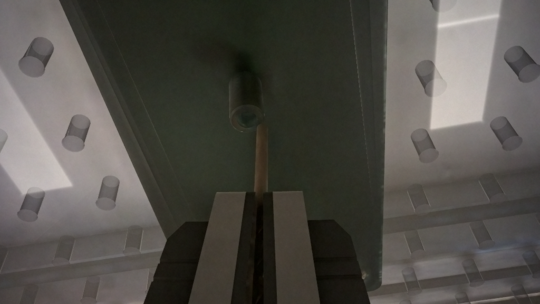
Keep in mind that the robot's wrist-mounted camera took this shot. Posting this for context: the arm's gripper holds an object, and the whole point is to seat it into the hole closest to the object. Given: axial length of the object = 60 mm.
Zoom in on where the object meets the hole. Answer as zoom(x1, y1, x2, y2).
zoom(180, 100, 350, 270)
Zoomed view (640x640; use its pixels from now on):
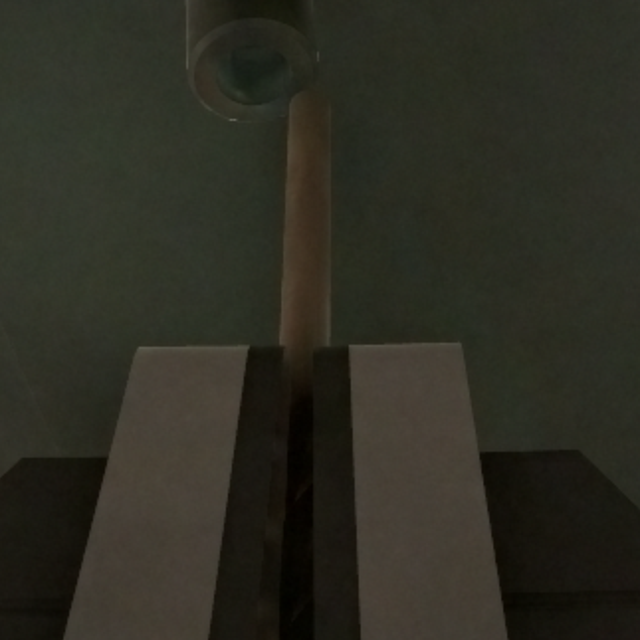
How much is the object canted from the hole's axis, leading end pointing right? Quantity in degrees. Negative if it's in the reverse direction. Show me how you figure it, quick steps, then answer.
Leading end at (310, 105)
30 mm back along its center line: (302, 443)
If it were straight, that would be at (347, 498)
The difference has a component of 41.2 px left
At about 21.2 px/mm, that's 41.2 / 21.2 = 1.9 mm
Its rear end leans asin(1.9 / 30) = 4° that way, so its leading end points right
Answer: 4
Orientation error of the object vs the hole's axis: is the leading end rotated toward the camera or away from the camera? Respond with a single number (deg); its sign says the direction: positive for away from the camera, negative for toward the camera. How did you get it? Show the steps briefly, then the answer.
Leading end at (310, 105)
30 mm back along its center line: (302, 443)
If it were straight, that would be at (347, 498)
The difference has a component of 52.9 px toward the camera
At about 13.73 px/mm, that's 52.9 / 13.73 = 3.9 mm
Its rear end leans asin(3.9 / 30) = 7° that way, so its leading end points away from the camera
Answer: 7
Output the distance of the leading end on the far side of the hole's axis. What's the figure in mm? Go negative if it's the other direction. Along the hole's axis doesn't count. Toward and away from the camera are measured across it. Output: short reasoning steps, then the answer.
Leading end at (310, 105), hole at (253, 75)
Gap along the axis ≈ 2.0 mm
Pushed straight in, it lands at (308, 84)
Its miss has a component of 12.8 px away from the camera
Scale that way ≈ 13.04 px/mm
Offset = 12.8 / 13.04 = 1.0 mm
Answer: 1.0
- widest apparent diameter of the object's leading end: 42 px
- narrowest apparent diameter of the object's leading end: 35 px
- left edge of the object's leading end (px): (289, 106)
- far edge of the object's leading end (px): (311, 123)
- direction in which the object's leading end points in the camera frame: [0.00, -0.57, 0.82]
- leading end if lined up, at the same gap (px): (254, 96)
